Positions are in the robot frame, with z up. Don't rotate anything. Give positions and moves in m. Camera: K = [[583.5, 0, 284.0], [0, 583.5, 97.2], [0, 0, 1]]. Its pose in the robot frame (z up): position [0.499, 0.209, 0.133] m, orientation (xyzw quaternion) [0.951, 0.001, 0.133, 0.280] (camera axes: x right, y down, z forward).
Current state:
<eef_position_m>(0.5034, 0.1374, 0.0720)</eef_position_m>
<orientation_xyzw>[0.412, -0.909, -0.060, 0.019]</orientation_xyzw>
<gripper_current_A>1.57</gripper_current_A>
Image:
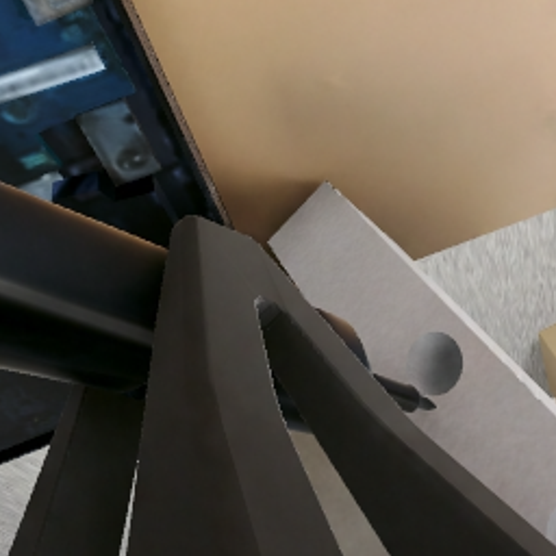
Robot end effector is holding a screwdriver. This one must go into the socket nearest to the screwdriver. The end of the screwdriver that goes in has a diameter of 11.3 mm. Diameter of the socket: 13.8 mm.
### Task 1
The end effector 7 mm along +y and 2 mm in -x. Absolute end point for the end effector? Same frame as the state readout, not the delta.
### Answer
(0.5014, 0.1444, 0.0720)
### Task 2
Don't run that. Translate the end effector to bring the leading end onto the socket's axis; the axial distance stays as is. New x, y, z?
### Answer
(0.5057, 0.1395, 0.0624)
